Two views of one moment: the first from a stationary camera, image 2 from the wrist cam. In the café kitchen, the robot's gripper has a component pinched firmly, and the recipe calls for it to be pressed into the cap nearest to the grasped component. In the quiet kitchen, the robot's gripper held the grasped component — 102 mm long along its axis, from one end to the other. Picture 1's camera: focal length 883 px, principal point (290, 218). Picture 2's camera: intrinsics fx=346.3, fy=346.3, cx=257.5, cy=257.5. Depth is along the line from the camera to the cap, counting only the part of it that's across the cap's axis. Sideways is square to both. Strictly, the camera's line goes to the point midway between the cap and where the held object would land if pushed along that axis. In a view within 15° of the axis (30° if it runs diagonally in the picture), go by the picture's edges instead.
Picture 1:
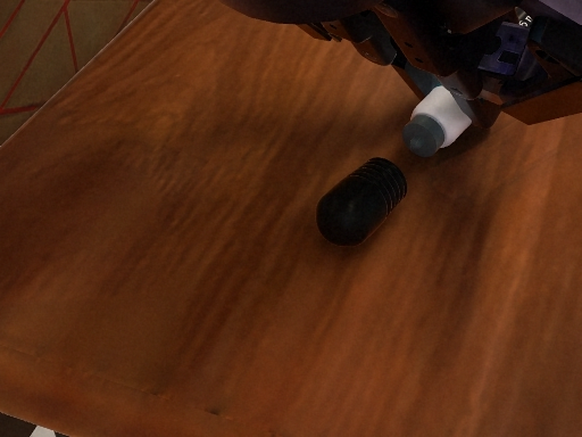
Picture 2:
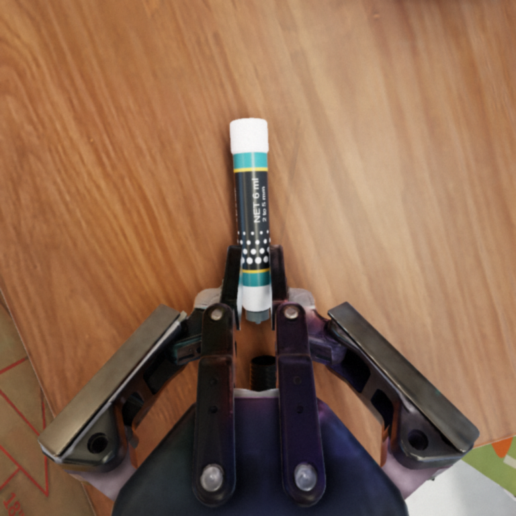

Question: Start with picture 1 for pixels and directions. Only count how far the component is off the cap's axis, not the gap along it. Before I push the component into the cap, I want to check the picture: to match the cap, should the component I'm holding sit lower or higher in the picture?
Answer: lower
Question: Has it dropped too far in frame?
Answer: No
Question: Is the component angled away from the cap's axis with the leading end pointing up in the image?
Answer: No
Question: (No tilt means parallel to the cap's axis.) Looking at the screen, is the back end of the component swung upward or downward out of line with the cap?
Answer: upward
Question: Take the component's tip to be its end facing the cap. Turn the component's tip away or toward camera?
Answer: toward
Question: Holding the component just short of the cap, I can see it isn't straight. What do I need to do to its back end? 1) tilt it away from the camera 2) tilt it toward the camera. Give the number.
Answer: 1
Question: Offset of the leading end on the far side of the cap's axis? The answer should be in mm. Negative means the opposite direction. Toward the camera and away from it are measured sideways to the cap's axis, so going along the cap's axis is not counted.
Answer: 1.9
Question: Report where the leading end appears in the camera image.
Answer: (412, 146)
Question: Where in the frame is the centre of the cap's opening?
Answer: (385, 179)
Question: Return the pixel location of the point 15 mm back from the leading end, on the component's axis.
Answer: (437, 121)
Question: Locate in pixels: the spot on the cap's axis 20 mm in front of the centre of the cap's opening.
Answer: (419, 147)
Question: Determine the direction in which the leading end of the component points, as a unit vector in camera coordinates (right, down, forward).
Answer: [-0.61, 0.60, -0.53]
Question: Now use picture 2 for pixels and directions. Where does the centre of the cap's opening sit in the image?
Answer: (264, 360)
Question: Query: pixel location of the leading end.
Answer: (258, 323)
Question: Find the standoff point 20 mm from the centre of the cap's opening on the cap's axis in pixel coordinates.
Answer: (262, 324)
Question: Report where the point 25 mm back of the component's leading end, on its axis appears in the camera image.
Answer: (255, 278)
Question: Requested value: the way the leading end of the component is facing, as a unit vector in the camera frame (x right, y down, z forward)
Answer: [0.05, 0.98, 0.19]
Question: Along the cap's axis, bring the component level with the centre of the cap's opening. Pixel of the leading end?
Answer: (259, 360)
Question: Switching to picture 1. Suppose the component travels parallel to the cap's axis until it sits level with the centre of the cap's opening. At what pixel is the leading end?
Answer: (378, 178)
